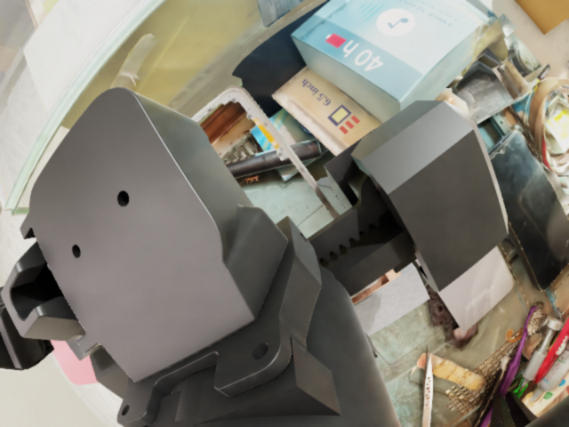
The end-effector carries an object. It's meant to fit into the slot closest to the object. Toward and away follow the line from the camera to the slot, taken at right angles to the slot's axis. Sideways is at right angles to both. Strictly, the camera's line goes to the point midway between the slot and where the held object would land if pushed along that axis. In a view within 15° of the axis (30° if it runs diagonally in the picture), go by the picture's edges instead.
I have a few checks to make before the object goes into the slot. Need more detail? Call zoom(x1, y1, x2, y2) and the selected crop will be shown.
zoom(210, 180, 410, 380)
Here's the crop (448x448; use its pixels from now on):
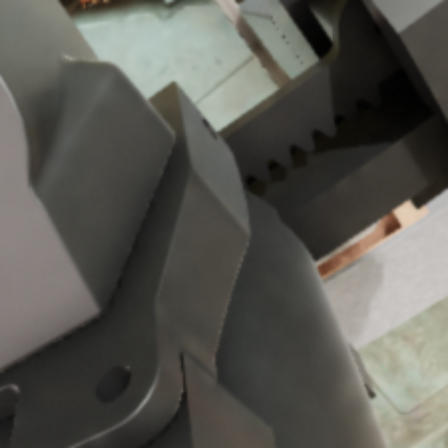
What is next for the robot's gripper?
Swing the object's tail end 4 deg closer to the camera, pivoting on its leading end. Then guide it straight in.
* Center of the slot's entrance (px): (295, 279)
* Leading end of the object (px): (290, 276)
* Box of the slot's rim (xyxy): [195, 207, 402, 344]
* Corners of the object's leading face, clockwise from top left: (206, 317), (375, 216), (380, 227), (208, 329)
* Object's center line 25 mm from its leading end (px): (251, 230)
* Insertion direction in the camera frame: [0.57, 0.72, 0.39]
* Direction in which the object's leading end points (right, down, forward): [0.60, 0.73, 0.34]
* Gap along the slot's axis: 2.4 mm
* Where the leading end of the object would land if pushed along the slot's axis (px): (294, 279)
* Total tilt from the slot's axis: 4 deg
